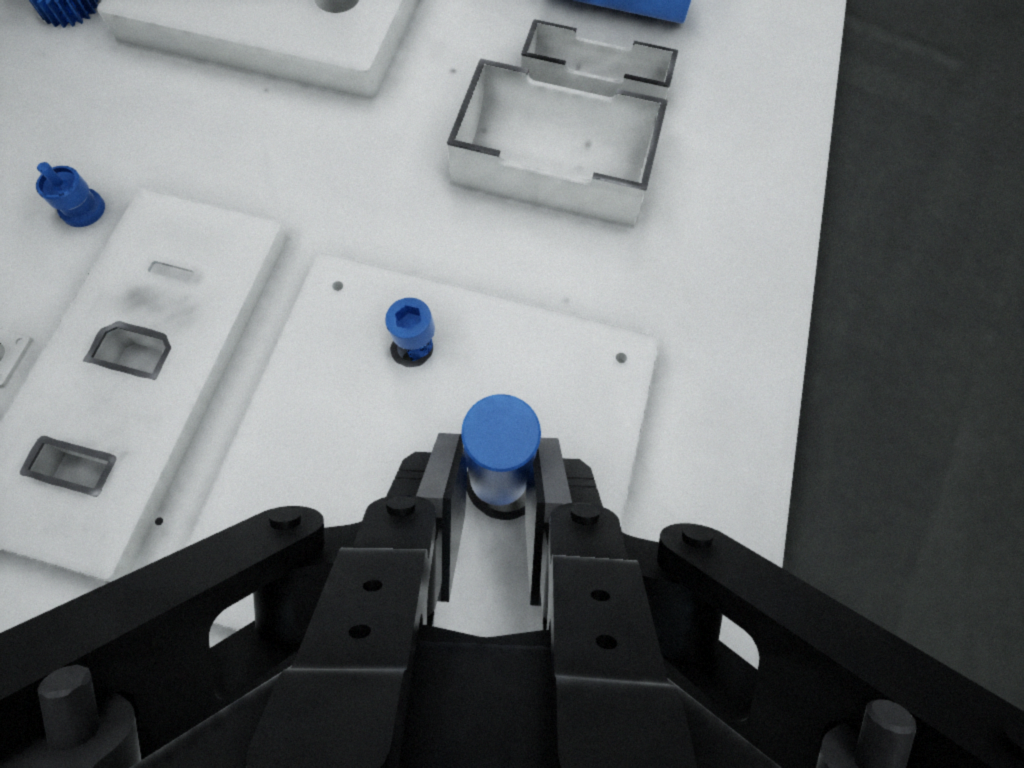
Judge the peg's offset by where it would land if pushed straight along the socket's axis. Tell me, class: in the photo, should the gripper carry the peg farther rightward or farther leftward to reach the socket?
It should carry it farther rightward.
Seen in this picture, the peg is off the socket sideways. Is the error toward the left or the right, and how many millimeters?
Toward the left, 2.0 mm
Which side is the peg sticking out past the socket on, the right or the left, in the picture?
left
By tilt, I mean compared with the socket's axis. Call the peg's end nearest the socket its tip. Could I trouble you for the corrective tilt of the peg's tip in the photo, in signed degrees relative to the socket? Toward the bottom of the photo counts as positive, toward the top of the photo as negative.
+4°
